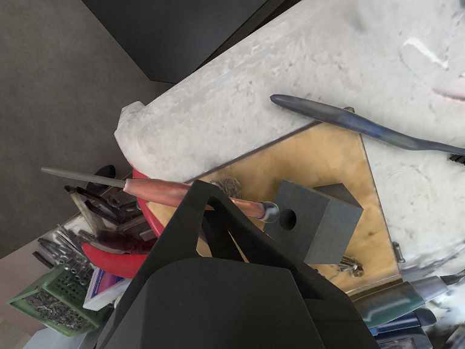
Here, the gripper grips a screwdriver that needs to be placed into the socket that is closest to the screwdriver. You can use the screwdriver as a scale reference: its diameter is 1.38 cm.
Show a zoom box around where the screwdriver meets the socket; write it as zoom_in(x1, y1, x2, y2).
zoom_in(220, 160, 320, 260)
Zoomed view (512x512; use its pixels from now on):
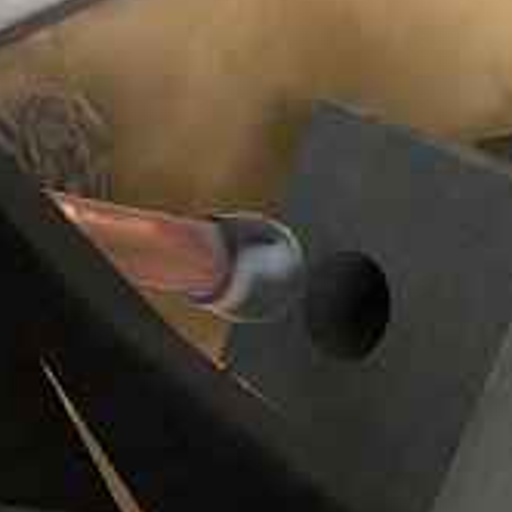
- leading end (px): (276, 273)
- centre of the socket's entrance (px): (345, 304)
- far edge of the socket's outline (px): (303, 296)
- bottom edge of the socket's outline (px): (337, 361)
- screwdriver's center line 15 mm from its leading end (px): (190, 256)
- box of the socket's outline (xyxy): [304, 250, 390, 361]
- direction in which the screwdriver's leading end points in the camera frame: [0.82, 0.23, 0.53]
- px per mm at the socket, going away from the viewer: 6.0
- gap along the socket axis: 9.3 mm
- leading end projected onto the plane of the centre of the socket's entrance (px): (324, 282)

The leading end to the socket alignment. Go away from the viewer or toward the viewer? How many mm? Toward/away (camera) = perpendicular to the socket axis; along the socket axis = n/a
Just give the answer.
4.1 mm toward

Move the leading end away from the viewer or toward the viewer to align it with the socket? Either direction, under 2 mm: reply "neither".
toward

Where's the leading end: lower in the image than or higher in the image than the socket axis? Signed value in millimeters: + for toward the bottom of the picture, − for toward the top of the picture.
-2.4

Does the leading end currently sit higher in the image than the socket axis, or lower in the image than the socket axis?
higher
